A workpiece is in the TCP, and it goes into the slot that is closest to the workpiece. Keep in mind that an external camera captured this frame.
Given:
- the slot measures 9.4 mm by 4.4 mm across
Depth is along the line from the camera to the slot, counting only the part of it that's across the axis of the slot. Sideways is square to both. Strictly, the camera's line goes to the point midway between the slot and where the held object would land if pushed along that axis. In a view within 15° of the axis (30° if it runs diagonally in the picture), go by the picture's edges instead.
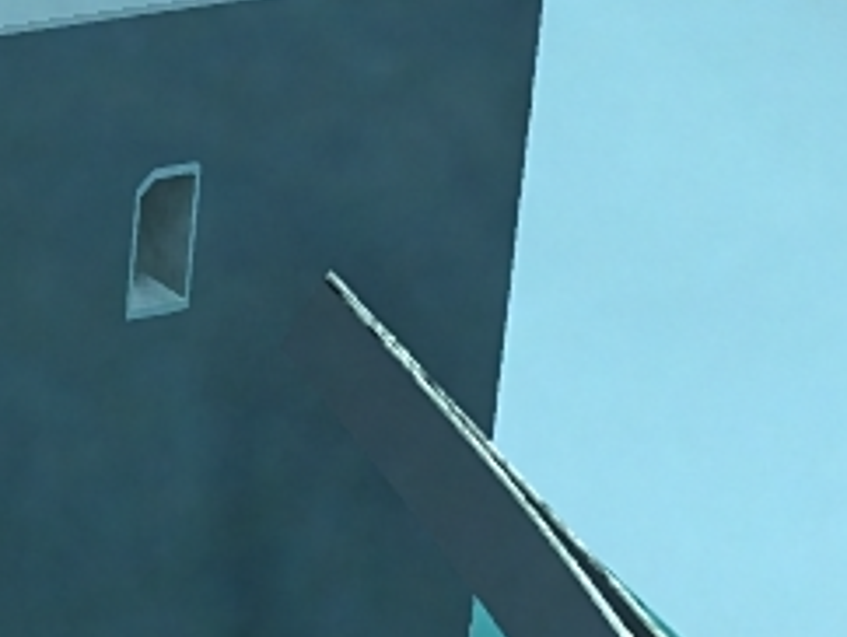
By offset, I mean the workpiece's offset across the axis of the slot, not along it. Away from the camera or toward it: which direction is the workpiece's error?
Toward the camera.

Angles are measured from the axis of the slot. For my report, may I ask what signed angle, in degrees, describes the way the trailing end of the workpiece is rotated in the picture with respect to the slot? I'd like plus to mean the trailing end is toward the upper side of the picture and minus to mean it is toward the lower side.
-17°

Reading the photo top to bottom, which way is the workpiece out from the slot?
Toward the top

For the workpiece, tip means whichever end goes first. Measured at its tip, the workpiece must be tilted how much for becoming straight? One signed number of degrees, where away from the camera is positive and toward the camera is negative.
+13°

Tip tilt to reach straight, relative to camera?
13° away from the camera.

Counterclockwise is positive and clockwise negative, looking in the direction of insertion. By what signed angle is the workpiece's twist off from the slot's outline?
-15°

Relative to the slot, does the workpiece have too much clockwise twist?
Yes.

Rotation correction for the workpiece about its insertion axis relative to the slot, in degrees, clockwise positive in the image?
-15
